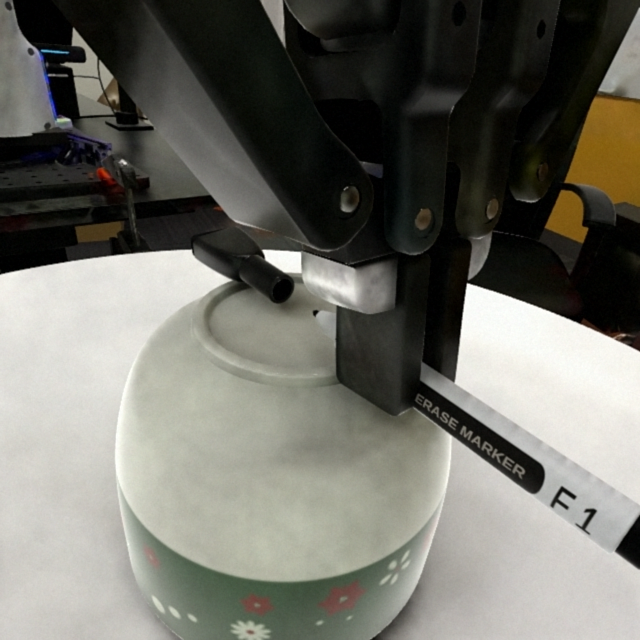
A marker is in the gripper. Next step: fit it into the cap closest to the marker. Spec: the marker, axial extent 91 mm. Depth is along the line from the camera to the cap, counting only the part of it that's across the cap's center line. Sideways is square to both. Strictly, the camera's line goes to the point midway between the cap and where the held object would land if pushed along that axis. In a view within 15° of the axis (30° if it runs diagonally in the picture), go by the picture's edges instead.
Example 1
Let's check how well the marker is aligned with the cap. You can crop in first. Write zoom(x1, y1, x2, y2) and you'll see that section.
zoom(240, 220, 340, 320)
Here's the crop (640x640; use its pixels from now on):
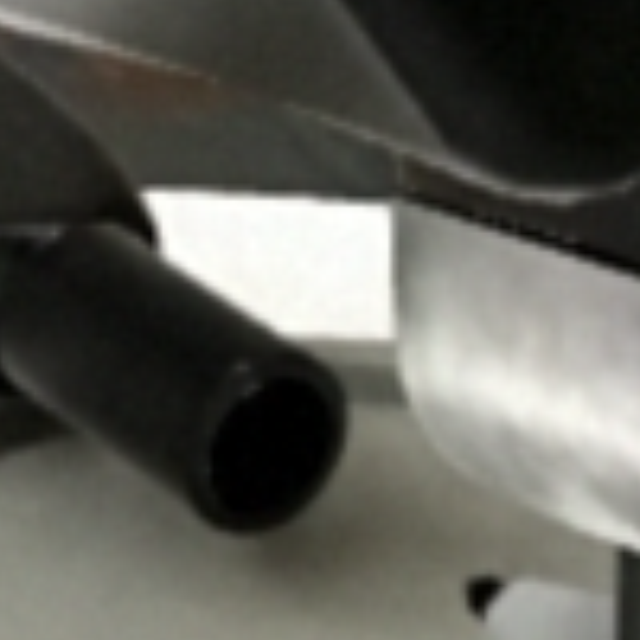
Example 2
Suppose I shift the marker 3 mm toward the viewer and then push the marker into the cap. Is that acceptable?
Not yet. That move goes the wrong way. Move the marker 3 mm away from the viewer. Then guide it straight in.
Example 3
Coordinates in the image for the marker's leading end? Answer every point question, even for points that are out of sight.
x=463, y=580
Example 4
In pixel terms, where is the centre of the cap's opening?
x=270, y=446
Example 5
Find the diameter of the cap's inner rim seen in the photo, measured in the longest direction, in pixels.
147 px
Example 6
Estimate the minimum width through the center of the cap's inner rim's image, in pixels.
105 px
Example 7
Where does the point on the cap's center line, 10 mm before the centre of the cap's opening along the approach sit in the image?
x=391, y=530
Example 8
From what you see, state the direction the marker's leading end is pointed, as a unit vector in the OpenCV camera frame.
[-0.62, -0.44, 0.65]
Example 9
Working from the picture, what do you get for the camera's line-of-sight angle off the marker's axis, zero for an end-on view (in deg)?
48°
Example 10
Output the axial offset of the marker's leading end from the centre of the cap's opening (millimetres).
18 mm
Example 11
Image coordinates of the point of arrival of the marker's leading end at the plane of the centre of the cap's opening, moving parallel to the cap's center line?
x=241, y=425
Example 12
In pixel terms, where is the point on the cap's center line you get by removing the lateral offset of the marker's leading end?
x=492, y=600
